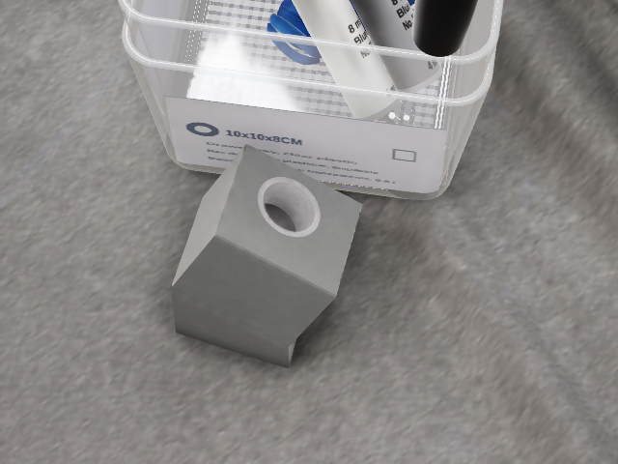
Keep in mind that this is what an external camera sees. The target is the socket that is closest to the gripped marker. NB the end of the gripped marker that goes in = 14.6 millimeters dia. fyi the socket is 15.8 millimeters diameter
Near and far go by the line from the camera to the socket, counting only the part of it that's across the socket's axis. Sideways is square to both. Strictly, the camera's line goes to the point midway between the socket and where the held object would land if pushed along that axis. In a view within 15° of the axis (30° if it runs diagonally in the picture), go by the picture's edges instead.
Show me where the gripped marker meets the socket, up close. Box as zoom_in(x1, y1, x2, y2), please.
zoom_in(190, 0, 570, 380)
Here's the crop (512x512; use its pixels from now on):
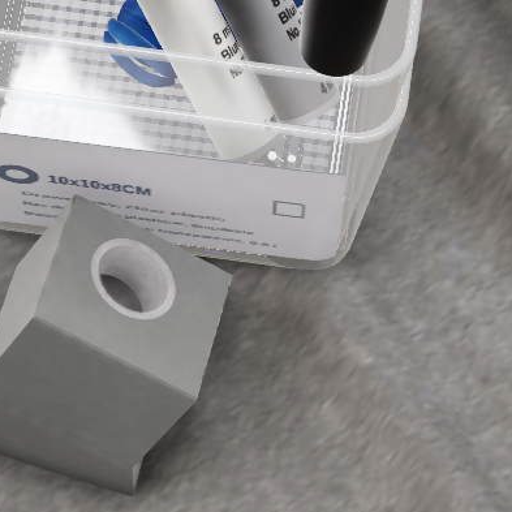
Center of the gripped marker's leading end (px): (332, 52)
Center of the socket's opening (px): (133, 278)
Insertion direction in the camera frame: [-0.44, 0.49, 0.75]
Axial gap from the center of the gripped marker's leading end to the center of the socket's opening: 80.6 mm
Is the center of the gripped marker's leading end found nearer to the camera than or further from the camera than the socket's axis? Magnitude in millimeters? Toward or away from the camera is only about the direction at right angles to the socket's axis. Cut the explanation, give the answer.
3.7 mm further
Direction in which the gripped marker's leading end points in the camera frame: [-0.10, 0.55, 0.83]
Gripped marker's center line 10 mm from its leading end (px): (340, 18)
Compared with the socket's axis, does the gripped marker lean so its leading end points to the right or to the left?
Right
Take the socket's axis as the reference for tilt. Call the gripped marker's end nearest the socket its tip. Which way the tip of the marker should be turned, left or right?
It should be turned to the left.
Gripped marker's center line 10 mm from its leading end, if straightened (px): (358, 22)
